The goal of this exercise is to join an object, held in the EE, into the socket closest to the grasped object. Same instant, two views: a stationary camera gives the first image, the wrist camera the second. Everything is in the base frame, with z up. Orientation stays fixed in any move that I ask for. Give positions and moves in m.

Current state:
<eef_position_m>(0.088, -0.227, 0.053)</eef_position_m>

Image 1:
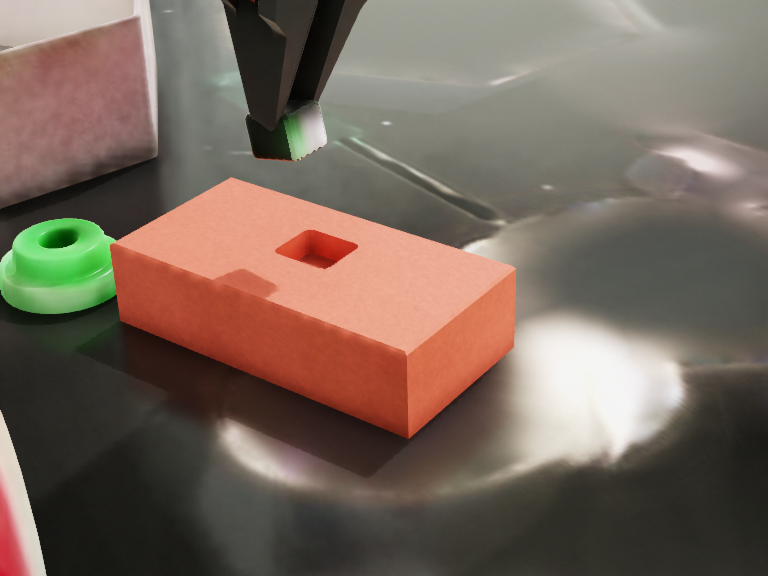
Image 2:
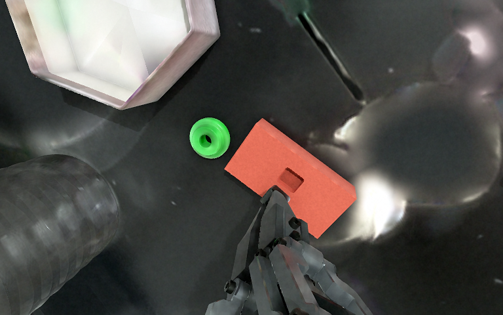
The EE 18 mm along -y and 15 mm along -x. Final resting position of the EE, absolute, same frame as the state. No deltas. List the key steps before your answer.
Now at (0.088, -0.227, 0.053)
Move by (-0.015, -0.018, 0.000)
x: 0.088 - 0.015 = 0.073
y: -0.227 - 0.018 = -0.245
z: 0.053 + 0.000 = 0.053
So: (0.073, -0.245, 0.053)
